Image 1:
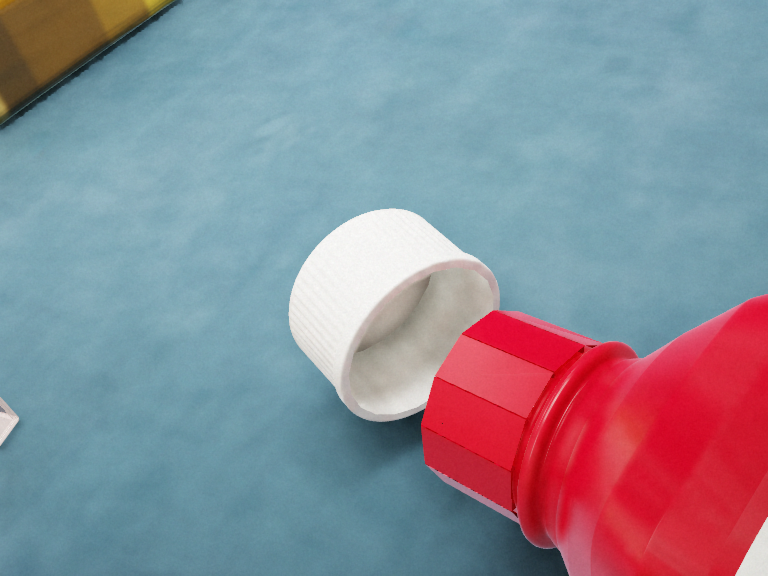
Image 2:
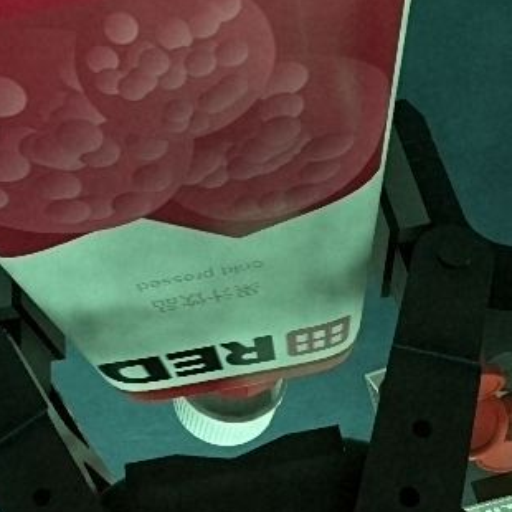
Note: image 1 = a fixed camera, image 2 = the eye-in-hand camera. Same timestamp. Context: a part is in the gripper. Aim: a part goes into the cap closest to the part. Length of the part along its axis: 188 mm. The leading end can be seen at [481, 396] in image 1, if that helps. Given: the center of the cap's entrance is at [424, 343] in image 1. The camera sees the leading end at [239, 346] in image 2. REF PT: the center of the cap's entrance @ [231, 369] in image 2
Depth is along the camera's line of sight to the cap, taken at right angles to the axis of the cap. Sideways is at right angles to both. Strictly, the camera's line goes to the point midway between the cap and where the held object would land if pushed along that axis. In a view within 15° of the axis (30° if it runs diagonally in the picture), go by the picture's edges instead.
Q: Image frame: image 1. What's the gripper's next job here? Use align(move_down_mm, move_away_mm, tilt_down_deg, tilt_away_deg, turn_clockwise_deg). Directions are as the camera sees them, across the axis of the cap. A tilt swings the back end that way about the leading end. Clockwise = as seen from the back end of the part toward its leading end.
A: align(0.4, 1.5, 17, 2, 0)
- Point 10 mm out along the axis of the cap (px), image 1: [456, 374]
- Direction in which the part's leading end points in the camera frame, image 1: [-0.72, -0.29, 0.63]
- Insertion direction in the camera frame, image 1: [-0.56, -0.53, 0.63]
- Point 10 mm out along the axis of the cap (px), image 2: [235, 354]
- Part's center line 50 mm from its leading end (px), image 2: [219, 273]
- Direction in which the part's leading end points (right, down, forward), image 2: [0.13, 0.40, 0.91]
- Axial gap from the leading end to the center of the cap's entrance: 18 mm
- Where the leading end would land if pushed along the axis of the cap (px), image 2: [232, 373]
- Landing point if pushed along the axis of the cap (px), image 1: [422, 339]

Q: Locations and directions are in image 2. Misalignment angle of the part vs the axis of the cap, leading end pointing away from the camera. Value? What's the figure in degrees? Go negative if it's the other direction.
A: 13

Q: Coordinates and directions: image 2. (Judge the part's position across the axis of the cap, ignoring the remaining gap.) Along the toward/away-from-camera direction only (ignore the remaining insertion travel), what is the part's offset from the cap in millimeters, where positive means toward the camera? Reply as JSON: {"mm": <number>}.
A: {"mm": 1}

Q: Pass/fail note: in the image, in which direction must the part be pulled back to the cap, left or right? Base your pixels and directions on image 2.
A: Left

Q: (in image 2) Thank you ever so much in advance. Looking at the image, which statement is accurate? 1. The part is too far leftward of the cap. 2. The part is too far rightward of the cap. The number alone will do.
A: 2
